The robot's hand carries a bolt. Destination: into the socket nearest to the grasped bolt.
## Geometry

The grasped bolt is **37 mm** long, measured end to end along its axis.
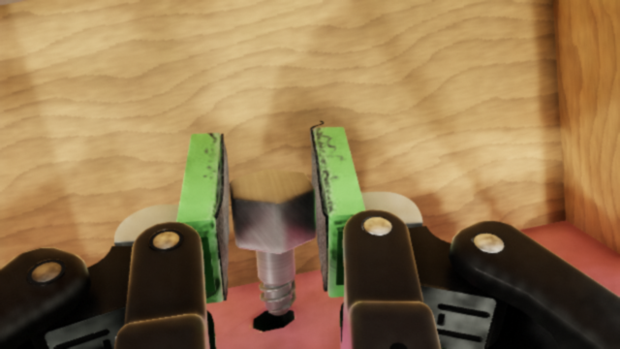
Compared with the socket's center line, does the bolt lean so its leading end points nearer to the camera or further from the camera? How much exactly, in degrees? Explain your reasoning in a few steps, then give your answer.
Leading end at x=278, y=310
30 mm back along its center line: x=272, y=209
If it were straight, that would be at x=256, y=206
The difference has a component of 4.5 px nearer to the camera
At about 1.2 px/mm, that's 4.5 / 1.2 = 3.8 mm
Its tail end leans asin(3.8 / 30) = 7° that way, so its leading end points further from the camera
Answer: further, 7°
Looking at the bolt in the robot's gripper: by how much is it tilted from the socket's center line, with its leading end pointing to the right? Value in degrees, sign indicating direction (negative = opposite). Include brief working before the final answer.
Leading end at x=278, y=310
30 mm back along its center line: x=272, y=209
If it were straight, that would be at x=256, y=206
The difference has a component of 15.2 px to the right
At about 3.97 px/mm, that's 15.2 / 3.97 = 3.8 mm
Its tail end leans asin(3.8 / 30) = 7° that way, so its leading end points to the left
Answer: -7
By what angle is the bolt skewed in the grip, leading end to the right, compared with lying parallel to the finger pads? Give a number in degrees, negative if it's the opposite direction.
0
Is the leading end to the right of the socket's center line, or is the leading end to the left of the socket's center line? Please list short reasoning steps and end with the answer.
Leading end at x=278, y=310, socket at x=273, y=317
Gap along the axis ≈ 1.9 mm
Pushed straight in, it lands at x=280, y=316
Its miss has a component of 7.0 px to the right
Scale that way ≈ 3.71 px/mm
Offset = 7.0 / 3.71 = 1.9 mm
Answer: right
